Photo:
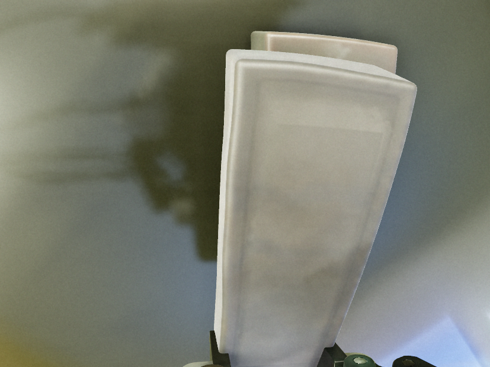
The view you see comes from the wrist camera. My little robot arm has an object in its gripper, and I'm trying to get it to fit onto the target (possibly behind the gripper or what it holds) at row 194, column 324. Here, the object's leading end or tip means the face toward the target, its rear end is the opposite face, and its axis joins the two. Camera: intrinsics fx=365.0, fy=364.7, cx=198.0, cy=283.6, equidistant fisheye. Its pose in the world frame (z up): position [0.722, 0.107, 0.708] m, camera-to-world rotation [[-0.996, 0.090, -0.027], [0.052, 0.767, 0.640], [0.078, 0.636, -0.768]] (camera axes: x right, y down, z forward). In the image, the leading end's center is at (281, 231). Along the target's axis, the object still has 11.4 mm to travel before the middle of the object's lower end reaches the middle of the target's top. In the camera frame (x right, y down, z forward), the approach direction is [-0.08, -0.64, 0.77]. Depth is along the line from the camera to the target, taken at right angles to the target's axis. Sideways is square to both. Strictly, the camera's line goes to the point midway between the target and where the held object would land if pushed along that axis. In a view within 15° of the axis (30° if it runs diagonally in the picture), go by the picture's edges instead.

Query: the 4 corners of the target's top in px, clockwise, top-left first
(265, 31), (399, 46), (351, 302), (255, 312)
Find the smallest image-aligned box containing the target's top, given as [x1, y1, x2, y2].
[255, 31, 399, 312]
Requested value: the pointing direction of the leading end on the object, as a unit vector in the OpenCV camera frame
[-0.04, -0.68, 0.73]
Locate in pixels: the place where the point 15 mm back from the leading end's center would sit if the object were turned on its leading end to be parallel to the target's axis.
(293, 253)
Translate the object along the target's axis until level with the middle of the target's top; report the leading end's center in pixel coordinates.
(274, 216)
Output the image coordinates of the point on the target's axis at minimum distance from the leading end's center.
(335, 207)
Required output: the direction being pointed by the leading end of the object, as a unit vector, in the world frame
[-0.04, -0.06, -1.00]
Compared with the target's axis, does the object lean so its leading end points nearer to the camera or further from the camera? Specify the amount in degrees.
1 degree nearer
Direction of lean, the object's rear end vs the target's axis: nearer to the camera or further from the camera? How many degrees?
1 degree further
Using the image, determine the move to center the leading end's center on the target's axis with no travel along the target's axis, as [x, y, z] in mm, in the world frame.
[-20.5, -9.2, 0.0]
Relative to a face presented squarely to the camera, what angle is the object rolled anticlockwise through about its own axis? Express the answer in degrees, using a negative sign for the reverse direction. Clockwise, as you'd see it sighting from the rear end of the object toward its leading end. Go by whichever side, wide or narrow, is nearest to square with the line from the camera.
-25
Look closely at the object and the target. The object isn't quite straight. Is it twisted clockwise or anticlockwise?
clockwise
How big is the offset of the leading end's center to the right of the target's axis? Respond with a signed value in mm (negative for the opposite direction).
-22.1
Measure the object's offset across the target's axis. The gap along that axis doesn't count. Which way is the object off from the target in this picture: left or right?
left
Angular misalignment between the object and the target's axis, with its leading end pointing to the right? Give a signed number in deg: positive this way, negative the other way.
4
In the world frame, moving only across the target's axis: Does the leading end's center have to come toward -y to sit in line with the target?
Yes
